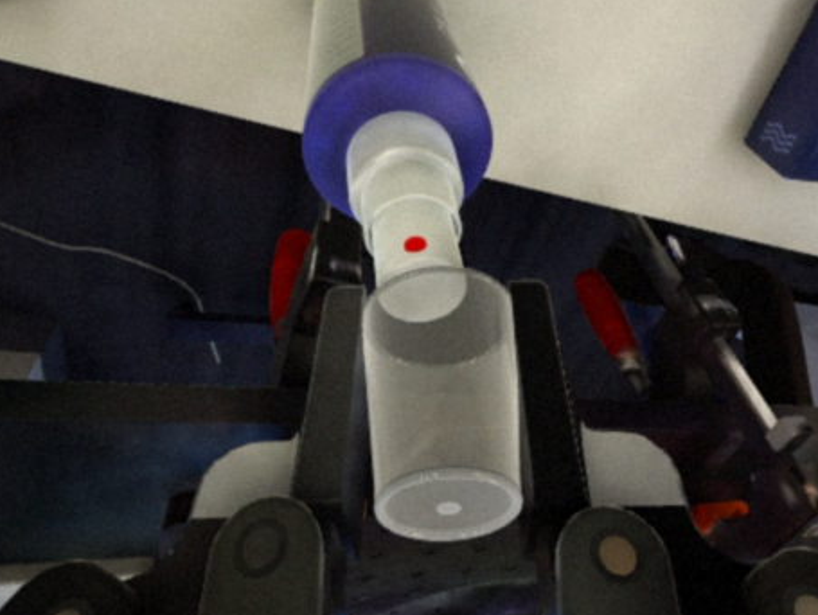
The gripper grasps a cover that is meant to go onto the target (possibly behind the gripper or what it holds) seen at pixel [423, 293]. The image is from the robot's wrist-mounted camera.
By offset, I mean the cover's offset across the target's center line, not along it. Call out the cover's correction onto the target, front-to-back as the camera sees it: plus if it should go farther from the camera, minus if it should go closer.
+7 mm
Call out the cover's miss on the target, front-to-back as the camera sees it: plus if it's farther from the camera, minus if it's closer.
-7 mm
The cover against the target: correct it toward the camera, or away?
away
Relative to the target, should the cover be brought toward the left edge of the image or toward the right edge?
It should be brought toward the left edge.
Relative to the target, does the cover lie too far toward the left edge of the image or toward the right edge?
It lies too far toward the right edge.
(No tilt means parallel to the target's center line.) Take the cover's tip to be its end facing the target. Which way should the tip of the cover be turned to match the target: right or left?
Left
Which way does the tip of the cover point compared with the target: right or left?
Right
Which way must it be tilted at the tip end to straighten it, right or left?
left
